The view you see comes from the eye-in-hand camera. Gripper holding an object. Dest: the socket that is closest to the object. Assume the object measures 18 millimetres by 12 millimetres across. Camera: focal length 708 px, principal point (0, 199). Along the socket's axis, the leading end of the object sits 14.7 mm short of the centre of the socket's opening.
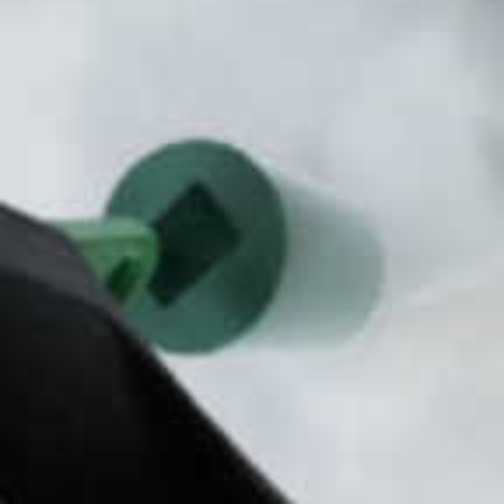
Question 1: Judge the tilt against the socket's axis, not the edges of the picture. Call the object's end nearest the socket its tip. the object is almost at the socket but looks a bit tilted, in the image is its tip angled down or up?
its tip is angled up.
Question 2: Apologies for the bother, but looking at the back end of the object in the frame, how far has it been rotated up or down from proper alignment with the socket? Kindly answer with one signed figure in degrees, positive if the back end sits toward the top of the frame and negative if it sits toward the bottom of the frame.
-8°
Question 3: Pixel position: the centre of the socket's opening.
(180, 244)
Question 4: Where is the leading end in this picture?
(134, 270)
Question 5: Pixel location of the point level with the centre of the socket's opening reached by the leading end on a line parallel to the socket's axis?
(181, 277)
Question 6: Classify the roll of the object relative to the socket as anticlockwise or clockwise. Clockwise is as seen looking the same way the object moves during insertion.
Anticlockwise
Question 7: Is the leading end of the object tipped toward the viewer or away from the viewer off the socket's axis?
Away
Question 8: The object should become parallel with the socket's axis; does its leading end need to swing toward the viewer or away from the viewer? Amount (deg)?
Toward, 9 degrees
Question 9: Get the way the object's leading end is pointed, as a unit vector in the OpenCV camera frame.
[0.63, 0.01, 0.78]
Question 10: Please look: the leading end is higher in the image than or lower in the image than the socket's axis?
Lower
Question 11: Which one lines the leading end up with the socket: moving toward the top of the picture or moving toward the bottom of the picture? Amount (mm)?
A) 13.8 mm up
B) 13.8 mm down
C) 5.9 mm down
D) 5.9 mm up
D
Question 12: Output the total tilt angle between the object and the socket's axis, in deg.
12 degrees
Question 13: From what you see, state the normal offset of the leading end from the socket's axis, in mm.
6.1 mm
